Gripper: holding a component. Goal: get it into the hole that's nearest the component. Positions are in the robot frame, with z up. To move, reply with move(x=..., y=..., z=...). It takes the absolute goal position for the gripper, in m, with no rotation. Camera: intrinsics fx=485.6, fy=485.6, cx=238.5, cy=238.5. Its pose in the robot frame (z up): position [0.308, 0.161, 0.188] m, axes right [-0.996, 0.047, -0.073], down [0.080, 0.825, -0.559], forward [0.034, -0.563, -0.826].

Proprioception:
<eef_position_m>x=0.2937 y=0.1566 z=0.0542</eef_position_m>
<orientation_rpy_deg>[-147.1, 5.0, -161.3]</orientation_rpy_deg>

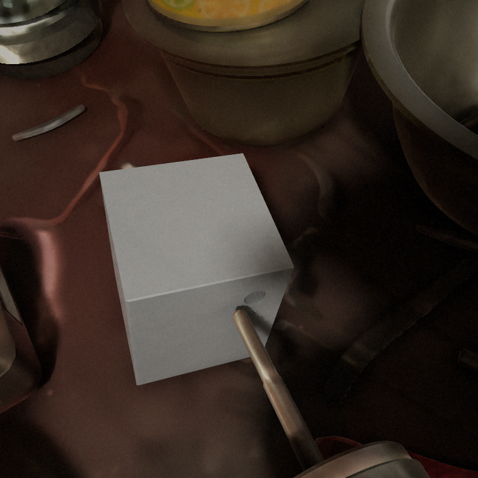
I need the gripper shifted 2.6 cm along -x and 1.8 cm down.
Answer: move(x=0.2677, y=0.1566, z=0.0362)
